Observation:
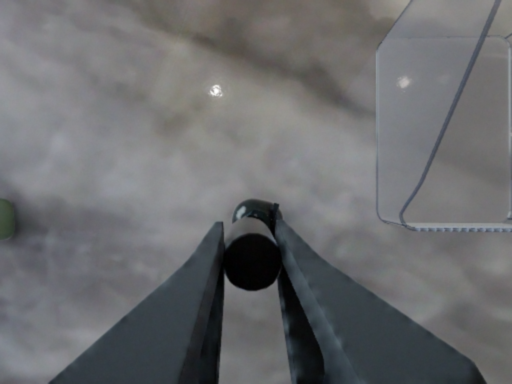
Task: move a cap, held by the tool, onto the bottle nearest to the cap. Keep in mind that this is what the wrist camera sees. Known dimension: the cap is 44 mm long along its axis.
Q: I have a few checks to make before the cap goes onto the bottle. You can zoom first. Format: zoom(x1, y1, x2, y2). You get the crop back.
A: zoom(200, 190, 300, 290)
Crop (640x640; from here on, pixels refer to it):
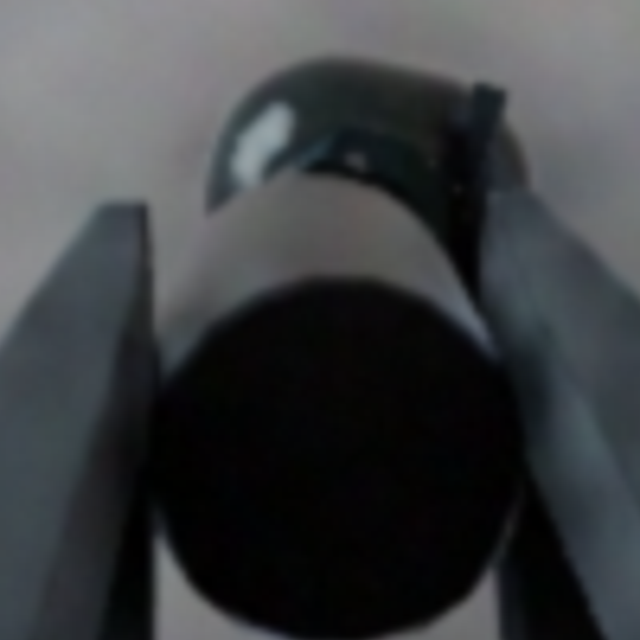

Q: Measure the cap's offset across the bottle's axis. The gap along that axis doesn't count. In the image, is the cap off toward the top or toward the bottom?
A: Bottom

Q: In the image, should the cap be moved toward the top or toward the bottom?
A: Top

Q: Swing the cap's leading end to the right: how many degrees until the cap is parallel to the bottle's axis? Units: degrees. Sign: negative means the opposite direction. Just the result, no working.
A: +6

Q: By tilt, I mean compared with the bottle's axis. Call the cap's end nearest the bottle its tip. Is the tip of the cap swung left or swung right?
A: It's swung left.

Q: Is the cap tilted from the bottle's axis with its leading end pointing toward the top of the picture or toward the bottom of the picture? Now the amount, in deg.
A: 1° up

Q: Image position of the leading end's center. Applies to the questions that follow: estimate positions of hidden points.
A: (311, 319)

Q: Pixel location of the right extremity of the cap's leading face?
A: (458, 318)

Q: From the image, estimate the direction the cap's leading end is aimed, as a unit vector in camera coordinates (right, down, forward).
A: [-0.05, -0.01, 1.00]

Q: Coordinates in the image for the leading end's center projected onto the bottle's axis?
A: (331, 276)

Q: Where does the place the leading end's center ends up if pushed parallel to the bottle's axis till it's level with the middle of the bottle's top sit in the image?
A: (315, 311)

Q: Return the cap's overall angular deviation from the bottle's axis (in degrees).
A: 6
